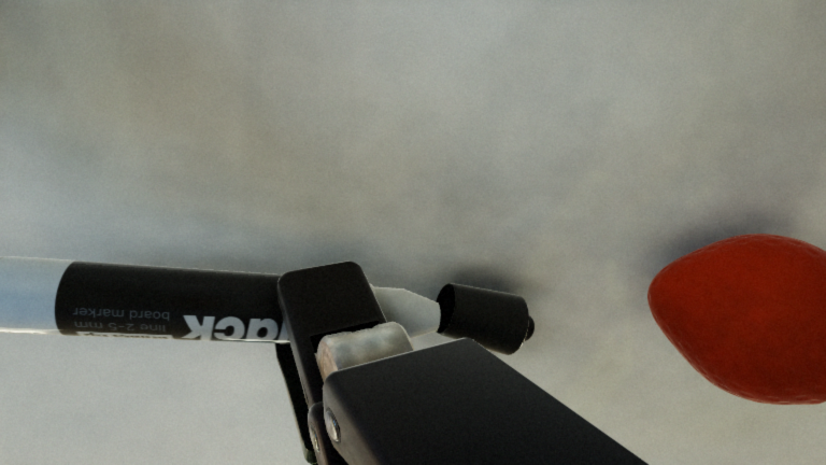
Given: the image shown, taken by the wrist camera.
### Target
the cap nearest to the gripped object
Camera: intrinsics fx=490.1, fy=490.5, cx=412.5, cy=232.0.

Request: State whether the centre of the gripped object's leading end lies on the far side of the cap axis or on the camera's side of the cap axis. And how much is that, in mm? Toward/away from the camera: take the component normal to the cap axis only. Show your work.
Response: Leading end at (436, 316), cap at (443, 308)
Gap along the axis ≈ 4.3 mm
Pushed straight in, it lands at (449, 319)
Its miss has a component of 8.4 px towards the camera
Scale that way ≈ 1.39 px/mm
Offset = 8.4 / 1.39 = 6.0 mm
Answer: 6.0 mm to the camera's side

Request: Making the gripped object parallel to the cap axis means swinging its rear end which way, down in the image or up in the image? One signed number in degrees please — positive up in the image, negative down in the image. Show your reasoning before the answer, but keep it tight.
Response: Leading end at (436, 316)
50 mm back along its center line: (251, 307)
If it were straight, that would be at (256, 274)
The difference has a component of 33.6 px down in the image
At about 3.99 px/mm, that's 33.6 / 3.99 = 8.4 mm
Its rear end leans asin(8.4 / 50) = 10° that way, so its leading end points up in the image
Answer: +10

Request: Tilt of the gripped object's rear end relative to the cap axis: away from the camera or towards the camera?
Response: Away
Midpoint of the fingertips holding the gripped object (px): (311, 298)
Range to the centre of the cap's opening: 14.7 cm
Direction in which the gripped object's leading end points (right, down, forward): [0.97, 0.09, 0.22]
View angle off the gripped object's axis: 74°
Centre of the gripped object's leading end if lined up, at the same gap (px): (430, 305)
